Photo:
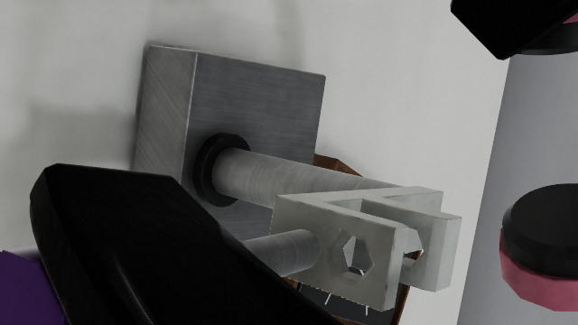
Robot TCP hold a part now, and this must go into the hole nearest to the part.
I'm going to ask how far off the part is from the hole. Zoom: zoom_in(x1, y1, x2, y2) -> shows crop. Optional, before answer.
zoom_in(220, 105, 440, 325)
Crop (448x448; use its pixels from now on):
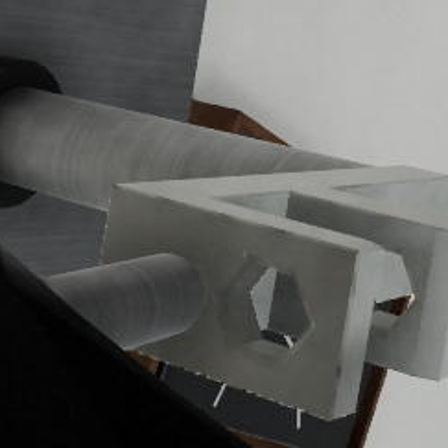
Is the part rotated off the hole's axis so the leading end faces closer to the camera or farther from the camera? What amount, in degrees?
Farther, 5°
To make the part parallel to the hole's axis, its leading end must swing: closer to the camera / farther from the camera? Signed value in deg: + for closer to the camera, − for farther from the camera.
5
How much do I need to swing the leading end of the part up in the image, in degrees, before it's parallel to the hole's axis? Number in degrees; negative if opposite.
-2
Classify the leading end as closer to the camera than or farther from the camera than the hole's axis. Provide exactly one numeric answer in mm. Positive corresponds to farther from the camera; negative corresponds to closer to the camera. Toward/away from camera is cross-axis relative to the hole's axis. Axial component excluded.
2.0
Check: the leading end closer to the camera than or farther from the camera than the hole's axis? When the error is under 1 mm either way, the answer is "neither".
Farther
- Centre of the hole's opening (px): [261, 310]
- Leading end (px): [182, 290]
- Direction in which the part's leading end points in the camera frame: [0.51, -0.02, 0.86]
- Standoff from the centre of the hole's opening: 10.4 mm
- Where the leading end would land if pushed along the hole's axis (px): [238, 280]
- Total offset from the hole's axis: 4.2 mm
